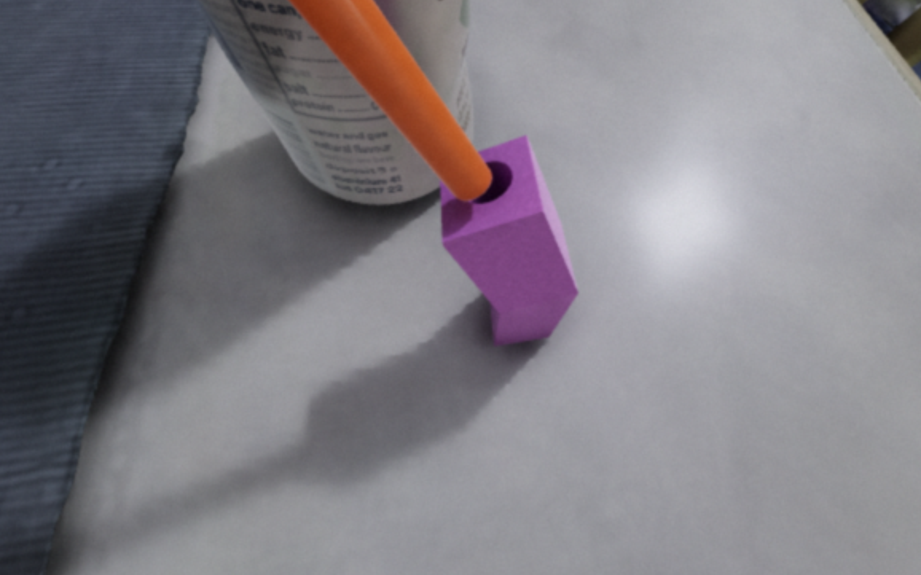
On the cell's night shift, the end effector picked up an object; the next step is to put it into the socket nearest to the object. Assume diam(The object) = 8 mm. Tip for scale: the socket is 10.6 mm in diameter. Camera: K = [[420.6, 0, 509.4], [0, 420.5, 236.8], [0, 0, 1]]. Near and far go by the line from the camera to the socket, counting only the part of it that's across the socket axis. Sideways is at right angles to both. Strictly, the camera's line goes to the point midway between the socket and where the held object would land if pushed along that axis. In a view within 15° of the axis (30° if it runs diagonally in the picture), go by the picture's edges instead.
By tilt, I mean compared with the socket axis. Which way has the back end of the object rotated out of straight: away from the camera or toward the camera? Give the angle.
Away from the camera, 2.8°
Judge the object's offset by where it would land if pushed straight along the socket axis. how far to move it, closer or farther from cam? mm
farther, 2.9 mm
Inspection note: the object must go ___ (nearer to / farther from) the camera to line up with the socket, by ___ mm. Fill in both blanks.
Farther from, 2.9 mm
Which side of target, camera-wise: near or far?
Near.
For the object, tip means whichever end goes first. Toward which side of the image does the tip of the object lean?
Right
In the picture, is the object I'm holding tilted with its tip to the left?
No
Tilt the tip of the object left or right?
Left
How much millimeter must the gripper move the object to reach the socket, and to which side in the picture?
2.4 mm to the right
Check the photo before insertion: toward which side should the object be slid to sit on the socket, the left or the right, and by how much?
The right, 2.4 mm
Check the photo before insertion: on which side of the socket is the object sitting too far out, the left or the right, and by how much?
The left, 2.4 mm
